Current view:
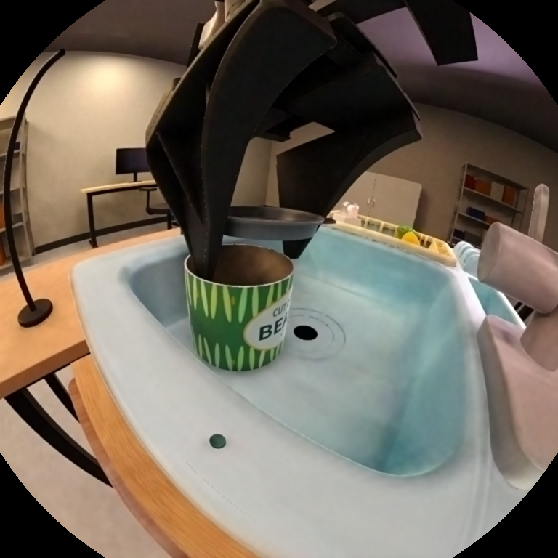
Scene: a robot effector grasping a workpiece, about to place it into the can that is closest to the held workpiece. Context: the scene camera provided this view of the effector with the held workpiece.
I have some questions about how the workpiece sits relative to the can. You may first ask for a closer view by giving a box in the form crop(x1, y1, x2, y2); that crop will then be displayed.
crop(120, 110, 370, 360)
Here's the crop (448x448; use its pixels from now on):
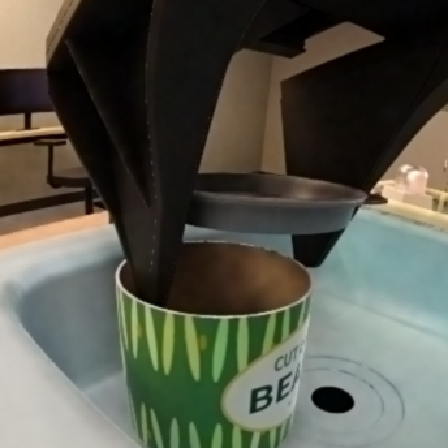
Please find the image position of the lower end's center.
(257, 212)
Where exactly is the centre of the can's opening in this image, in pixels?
(215, 271)
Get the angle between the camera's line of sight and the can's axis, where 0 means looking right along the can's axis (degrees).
68.3 degrees
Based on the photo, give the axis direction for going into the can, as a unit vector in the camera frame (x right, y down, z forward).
[-0.11, 0.90, 0.43]
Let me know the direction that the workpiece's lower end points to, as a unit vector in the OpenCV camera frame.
[-0.08, 0.92, 0.39]
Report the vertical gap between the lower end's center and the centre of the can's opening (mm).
18 mm
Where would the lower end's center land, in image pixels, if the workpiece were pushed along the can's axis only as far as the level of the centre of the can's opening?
(252, 266)
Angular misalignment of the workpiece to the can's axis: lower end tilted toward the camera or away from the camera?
toward
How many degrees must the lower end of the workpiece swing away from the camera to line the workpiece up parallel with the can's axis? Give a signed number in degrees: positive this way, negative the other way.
2.6
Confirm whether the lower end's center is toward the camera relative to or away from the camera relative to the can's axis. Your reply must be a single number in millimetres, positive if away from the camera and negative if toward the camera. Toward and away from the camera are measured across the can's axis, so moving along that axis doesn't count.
6
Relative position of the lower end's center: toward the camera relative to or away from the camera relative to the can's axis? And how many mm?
away, 6 mm
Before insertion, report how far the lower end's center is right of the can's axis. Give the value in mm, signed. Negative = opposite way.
12
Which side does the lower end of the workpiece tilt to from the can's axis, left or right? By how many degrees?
right, 1.4 degrees
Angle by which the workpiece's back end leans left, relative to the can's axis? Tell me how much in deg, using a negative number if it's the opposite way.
1.4
